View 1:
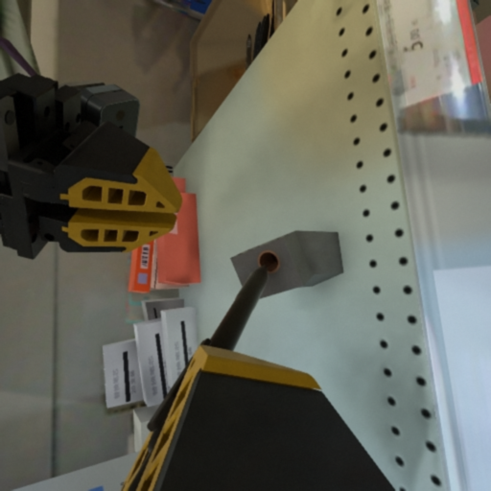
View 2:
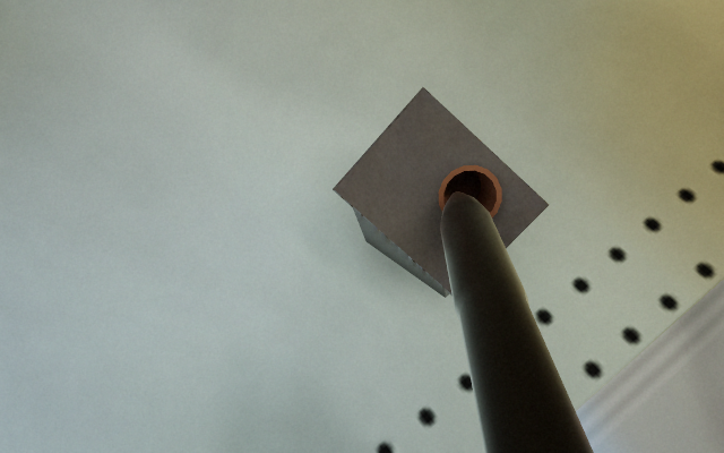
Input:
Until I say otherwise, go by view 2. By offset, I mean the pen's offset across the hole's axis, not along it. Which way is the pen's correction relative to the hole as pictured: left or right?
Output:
Right
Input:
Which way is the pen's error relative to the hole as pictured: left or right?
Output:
Left
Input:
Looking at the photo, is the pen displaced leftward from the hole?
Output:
Yes
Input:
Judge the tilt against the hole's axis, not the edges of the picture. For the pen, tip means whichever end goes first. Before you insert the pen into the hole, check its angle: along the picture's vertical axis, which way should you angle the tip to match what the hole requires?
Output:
Down
